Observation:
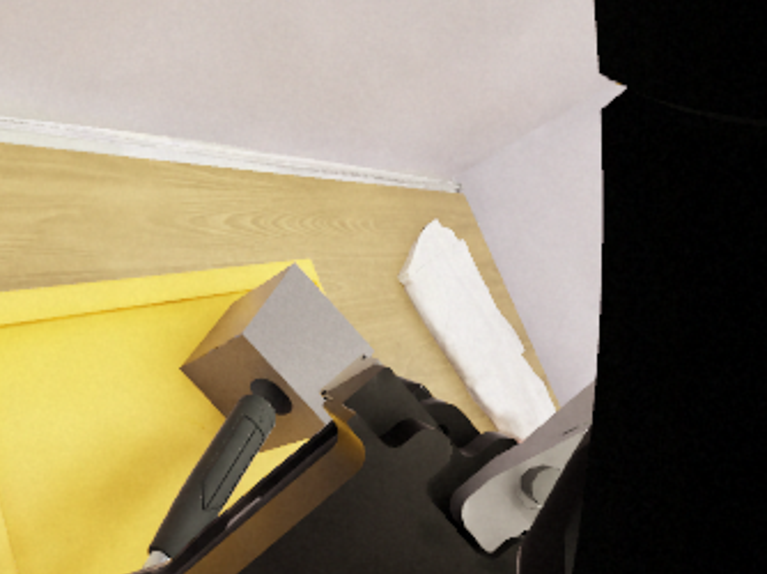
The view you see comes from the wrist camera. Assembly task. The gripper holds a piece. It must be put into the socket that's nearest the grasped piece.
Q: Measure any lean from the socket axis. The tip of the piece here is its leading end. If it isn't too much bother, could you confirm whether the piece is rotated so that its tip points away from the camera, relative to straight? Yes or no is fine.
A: Yes
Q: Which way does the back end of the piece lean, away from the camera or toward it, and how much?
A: Toward the camera, 7 degrees.
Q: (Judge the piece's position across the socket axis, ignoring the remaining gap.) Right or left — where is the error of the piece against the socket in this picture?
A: Left
